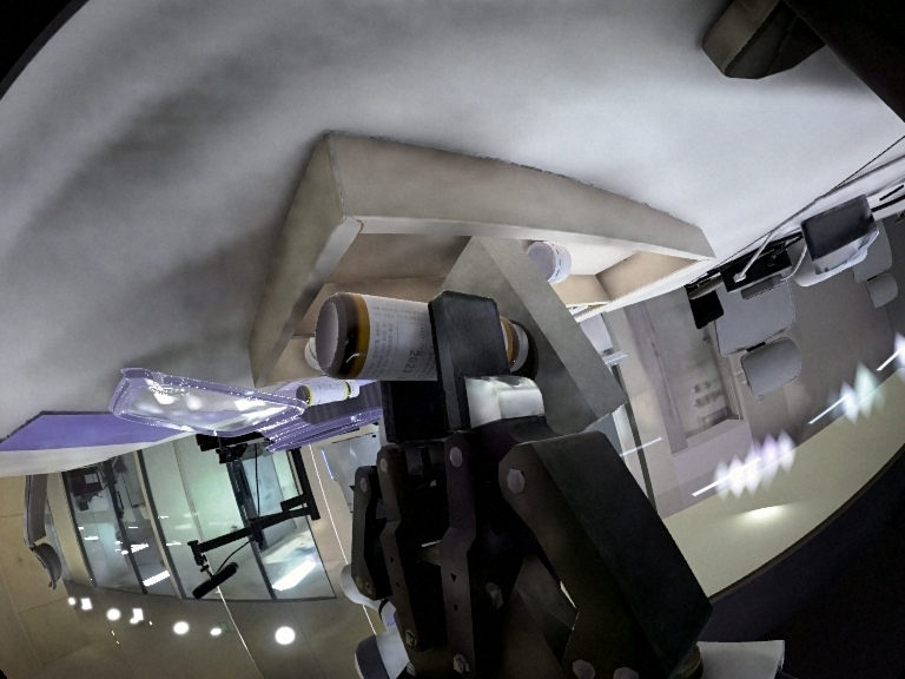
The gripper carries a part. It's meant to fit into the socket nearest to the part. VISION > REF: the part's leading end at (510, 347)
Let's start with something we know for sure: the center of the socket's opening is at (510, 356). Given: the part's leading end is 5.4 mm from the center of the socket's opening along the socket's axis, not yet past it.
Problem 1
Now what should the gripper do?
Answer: Swing the part's rear end 11° down in the image and 2° away from the camera, pivoting on its leading end. Move the part 3 mm down in the image and 6 mm away from the camera. Then slide it straight in.
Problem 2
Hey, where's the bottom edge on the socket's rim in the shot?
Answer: (516, 386)
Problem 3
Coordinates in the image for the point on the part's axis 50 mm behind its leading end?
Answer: (393, 339)
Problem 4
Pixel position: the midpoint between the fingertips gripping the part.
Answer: (433, 319)
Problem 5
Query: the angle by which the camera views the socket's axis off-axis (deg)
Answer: 44°
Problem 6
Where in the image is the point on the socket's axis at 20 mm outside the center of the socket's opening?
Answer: (472, 364)
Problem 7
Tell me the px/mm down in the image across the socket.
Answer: 2.5
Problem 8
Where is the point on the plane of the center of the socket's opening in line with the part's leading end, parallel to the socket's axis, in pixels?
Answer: (519, 345)
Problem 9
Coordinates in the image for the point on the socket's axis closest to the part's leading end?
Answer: (500, 358)
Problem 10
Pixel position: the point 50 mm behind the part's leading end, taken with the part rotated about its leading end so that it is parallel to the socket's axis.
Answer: (393, 371)
